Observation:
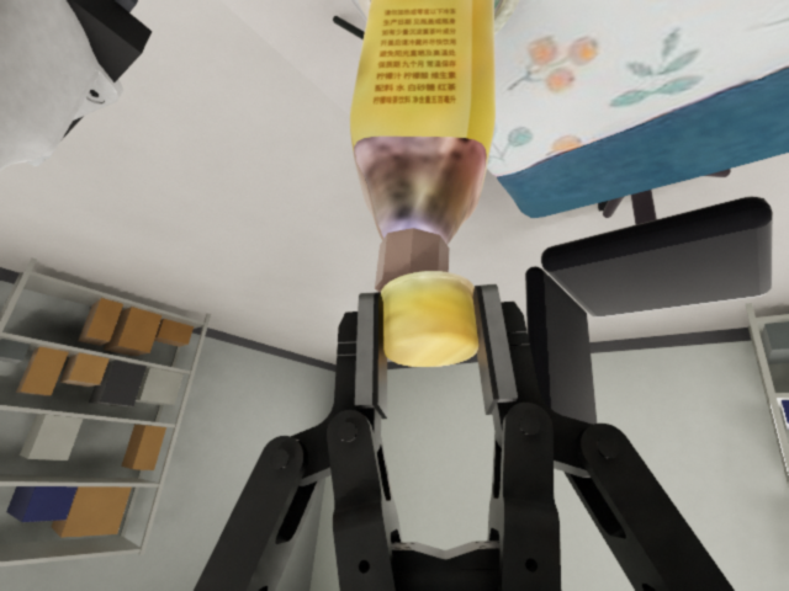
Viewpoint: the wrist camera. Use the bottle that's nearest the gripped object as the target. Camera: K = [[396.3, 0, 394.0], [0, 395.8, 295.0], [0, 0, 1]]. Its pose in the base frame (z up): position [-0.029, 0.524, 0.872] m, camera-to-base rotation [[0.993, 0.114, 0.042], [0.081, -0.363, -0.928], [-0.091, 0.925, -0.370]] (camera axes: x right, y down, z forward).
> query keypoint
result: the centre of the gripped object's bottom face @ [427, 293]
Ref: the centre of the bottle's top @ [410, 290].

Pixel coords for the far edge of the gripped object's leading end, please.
[425, 312]
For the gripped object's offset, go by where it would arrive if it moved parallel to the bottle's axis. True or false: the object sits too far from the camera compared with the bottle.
False
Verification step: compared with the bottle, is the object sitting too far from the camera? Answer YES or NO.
NO
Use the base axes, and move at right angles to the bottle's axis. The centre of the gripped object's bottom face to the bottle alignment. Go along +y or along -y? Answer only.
-y
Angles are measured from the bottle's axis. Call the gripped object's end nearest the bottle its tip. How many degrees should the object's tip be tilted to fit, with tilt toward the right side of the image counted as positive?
7°
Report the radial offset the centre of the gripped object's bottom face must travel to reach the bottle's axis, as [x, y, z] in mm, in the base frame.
[-5.3, -7.2, 0.0]
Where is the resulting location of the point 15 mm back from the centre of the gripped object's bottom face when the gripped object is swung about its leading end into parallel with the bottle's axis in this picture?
[424, 335]
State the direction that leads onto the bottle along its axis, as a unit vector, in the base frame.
[0.00, 0.00, -1.00]
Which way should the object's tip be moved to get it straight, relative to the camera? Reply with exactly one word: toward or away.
toward
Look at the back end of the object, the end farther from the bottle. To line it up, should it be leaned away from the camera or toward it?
Away
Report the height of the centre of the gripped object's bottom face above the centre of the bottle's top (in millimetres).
3.5 mm
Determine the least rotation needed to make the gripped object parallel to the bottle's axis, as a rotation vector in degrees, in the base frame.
[5, -6, 0]
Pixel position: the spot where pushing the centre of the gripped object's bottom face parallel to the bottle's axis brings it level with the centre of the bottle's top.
[427, 284]
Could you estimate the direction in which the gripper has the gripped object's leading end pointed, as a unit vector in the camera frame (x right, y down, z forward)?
[-0.03, -0.89, 0.45]
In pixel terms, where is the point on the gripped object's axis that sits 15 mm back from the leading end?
[430, 334]
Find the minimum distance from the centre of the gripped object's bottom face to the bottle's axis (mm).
8.9 mm
